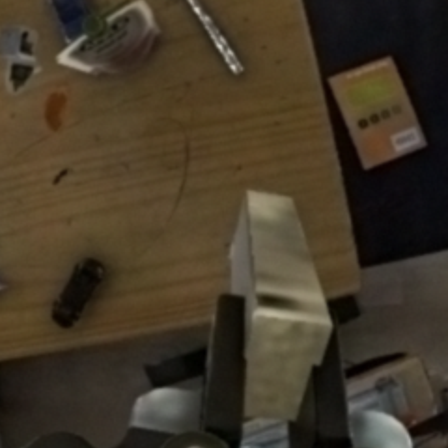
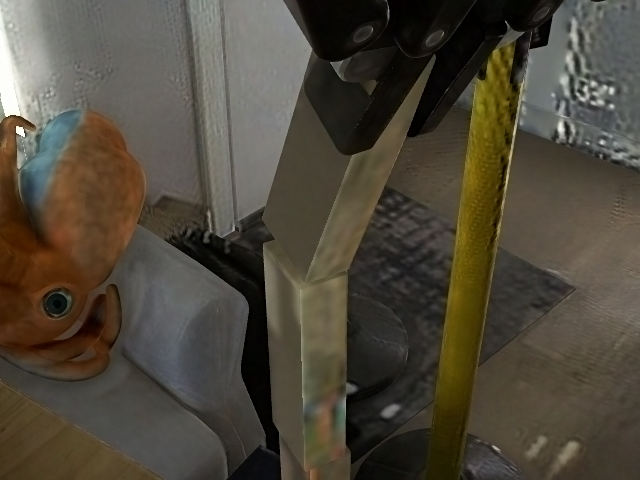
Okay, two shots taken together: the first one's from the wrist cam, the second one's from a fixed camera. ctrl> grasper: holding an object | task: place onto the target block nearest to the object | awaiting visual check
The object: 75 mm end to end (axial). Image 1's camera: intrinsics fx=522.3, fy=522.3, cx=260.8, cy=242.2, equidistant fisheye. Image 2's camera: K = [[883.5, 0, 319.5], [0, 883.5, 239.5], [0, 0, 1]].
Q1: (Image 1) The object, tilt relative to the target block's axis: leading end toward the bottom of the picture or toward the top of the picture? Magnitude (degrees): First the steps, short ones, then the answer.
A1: Leading end at [260, 229]
50 mm back along its center line: [271, 310]
If it were straight, that would be at [263, 241]
The difference has a component of 71.1 px toward the bottom of the picture
At about 4.3 px/mm, that's 71.1 / 4.3 = 16.5 mm
Its rear end leans asin(16.5 / 50) = 19° that way, so its leading end points toward the top of the picture
Answer: Up, 19°
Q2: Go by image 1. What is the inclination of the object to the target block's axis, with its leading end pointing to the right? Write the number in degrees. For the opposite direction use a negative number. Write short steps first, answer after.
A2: Leading end at [260, 229]
50 mm back along its center line: [271, 310]
If it were straight, that would be at [263, 241]
The difference has a component of 9.3 px to the right
At about 4.34 px/mm, that's 9.3 / 4.34 = 2.1 mm
Its rear end leans asin(2.1 / 50) = 2° that way, so its leading end points to the left
Answer: -2
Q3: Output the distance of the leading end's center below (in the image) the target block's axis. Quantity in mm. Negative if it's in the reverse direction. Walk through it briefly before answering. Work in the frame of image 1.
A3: Leading end at [260, 229], target block at [259, 228]
Gap along the axis ≈ 4.6 mm
Pushed straight on, it lands at [260, 228]
Its miss has a component of 0.2 px toward the bottom of the picture
Scale that way ≈ 3.03 px/mm
Offset = 0.2 / 3.03 = 0.1 mm
Answer: 0.1
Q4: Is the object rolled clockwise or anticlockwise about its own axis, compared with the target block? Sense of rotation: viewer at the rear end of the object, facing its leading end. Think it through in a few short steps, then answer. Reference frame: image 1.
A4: Across its leading end, its midline runs from [237, 225] to [283, 233]
Matched to the target block, that would run from [238, 223] to [282, 234]
So it's rolled about 5° anticlockwise
Answer: Anticlockwise
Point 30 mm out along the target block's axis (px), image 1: [260, 234]
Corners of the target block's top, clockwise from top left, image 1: [248, 185], [292, 198], [271, 270], [227, 258]
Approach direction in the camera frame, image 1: [-0.01, -0.08, 1.00]
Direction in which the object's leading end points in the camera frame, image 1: [-0.05, -0.40, 0.91]
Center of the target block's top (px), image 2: [304, 257]
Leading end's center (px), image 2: [304, 244]
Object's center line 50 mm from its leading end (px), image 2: [354, 111]
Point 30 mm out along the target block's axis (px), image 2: [302, 167]
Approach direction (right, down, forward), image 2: [0.01, 0.81, 0.59]
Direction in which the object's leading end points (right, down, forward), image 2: [-0.25, 0.64, 0.72]
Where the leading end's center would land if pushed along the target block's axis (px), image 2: [304, 257]
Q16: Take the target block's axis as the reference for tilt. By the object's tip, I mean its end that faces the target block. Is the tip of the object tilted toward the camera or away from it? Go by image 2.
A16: away
